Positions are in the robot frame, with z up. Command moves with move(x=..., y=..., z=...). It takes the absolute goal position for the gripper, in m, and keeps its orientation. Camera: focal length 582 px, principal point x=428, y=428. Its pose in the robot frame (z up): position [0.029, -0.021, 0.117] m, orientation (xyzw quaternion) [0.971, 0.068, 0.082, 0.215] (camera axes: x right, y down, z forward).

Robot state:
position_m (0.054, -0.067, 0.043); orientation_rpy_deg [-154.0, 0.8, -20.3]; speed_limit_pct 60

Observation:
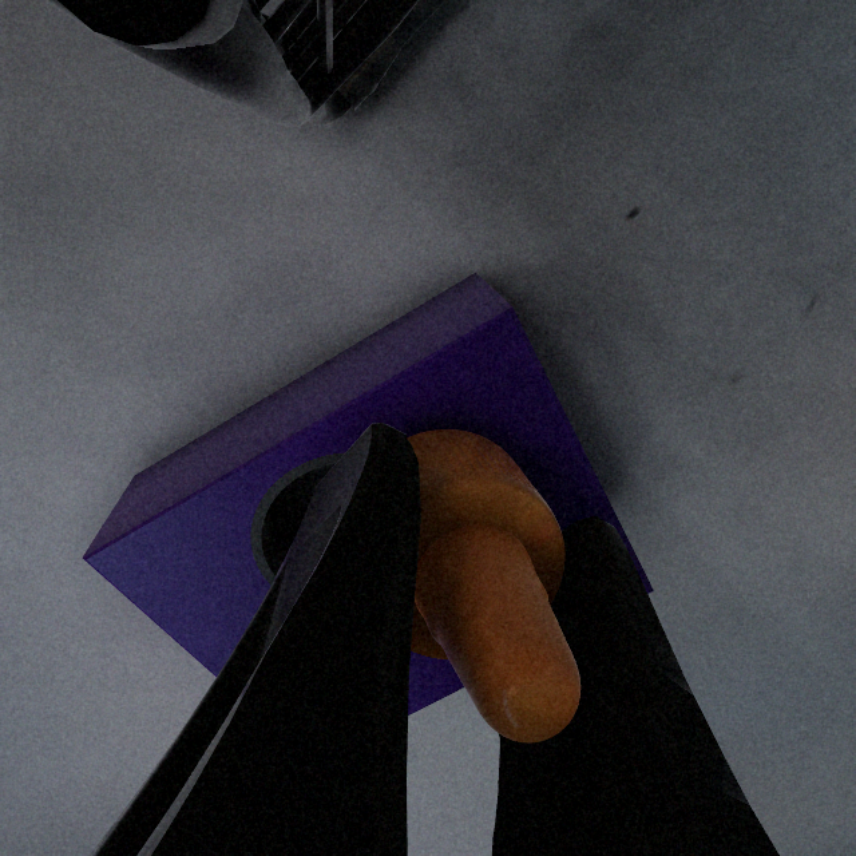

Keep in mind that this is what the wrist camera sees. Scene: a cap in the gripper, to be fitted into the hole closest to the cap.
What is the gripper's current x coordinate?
0.054

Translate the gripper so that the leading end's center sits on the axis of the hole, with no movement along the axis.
move(x=0.040, y=-0.077, z=0.043)
